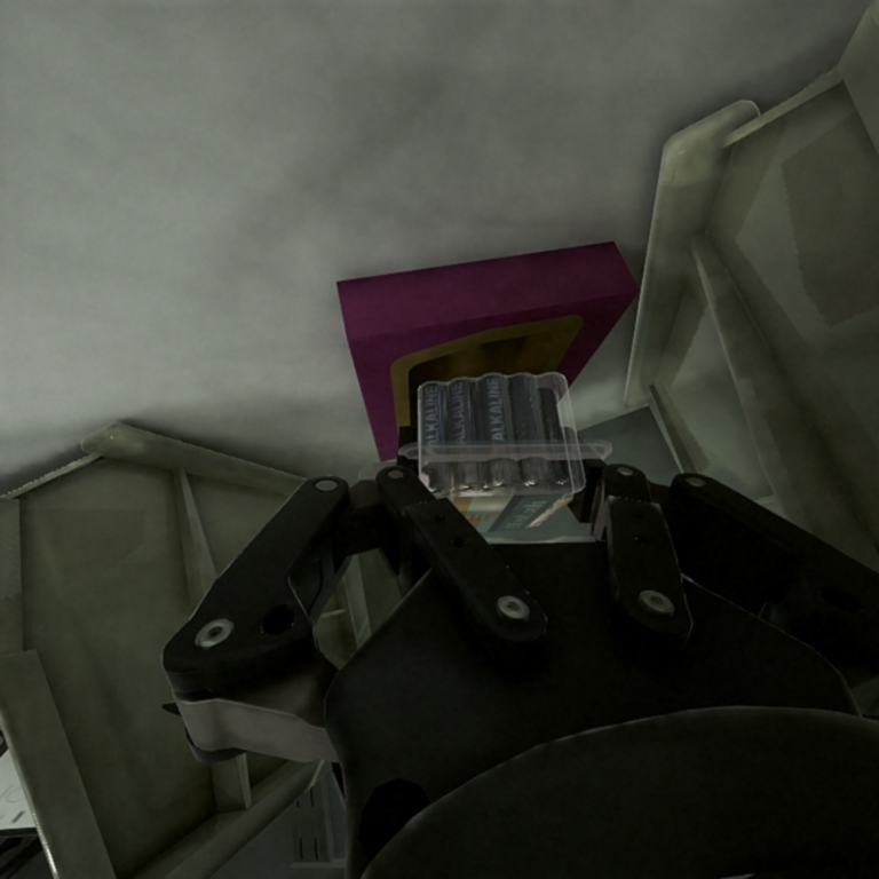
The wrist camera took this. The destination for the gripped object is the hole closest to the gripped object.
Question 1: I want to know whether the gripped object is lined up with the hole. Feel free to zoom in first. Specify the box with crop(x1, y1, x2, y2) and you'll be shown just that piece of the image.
crop(320, 280, 630, 590)
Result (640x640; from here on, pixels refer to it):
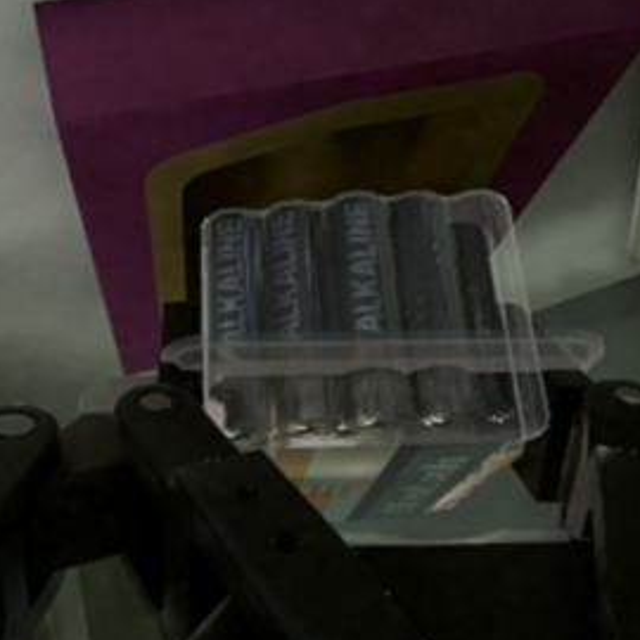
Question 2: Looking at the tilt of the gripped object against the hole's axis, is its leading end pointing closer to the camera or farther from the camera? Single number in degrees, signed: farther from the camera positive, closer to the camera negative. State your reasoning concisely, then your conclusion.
If it were straight, the gripped object would be seen about 68° from end-on
It's seen about 63° from end-on
Its back end leans 68 - 63 = 5° closer to the camera, so its leading end points farther from the camera
Answer: +5
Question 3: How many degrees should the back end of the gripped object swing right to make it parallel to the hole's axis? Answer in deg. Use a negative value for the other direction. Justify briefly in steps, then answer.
Leading end at (335, 275)
30 mm back along its center line: (347, 414)
If it were straight, that would be at (377, 412)
The difference has a component of 29.7 px left
At about 5.19 px/mm, that's 29.7 / 5.19 = 5.7 mm
Its back end leans asin(5.7 / 30) = 11° that way, so its leading end points right
Answer: +11
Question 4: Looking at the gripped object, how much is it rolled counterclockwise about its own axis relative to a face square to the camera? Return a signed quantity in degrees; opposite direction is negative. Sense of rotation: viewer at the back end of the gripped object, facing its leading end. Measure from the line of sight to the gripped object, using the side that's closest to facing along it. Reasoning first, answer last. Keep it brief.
Across its leading end, its midline runs from (204, 277) to (465, 274)
Square to the camera, that would run from (206, 287) to (469, 264)
So it's rolled about 9° clockwise
Answer: -9
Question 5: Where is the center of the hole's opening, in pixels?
(321, 225)
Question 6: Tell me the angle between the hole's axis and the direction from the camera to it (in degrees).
64 degrees
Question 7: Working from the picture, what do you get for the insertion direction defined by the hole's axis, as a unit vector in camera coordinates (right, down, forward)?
[-0.24, -0.91, 0.34]
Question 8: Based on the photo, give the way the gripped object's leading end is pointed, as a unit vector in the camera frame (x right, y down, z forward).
[-0.03, -0.91, 0.41]
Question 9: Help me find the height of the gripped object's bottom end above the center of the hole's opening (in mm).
12.4 mm
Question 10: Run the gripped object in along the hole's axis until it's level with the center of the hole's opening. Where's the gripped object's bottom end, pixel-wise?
(319, 224)
